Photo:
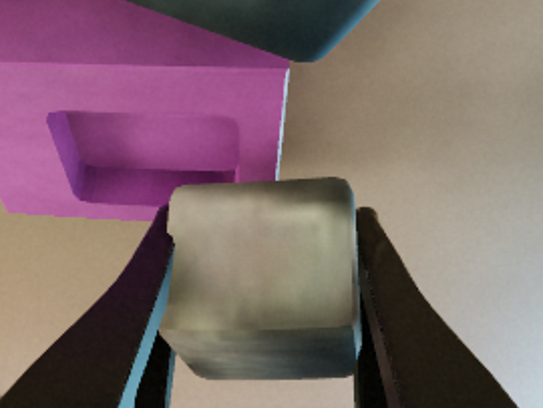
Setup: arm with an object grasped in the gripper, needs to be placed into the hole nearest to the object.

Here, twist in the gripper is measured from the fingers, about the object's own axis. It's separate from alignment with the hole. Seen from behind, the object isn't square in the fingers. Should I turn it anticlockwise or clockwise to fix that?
clockwise

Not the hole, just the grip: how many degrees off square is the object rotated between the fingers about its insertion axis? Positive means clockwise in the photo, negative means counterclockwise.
-8°

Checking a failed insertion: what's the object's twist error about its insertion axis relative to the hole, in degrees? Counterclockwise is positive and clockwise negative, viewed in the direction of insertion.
10°

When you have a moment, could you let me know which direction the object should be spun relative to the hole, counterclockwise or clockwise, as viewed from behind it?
Clockwise

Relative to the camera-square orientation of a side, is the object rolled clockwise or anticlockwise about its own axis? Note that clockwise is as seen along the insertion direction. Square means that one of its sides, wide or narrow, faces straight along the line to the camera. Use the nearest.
Anticlockwise
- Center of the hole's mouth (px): [148, 164]
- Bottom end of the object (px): [270, 217]
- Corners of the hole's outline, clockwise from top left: [42, 109], [239, 115], [238, 208], [76, 202]
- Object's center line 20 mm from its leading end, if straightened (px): [270, 296]
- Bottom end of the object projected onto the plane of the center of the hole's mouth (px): [270, 167]
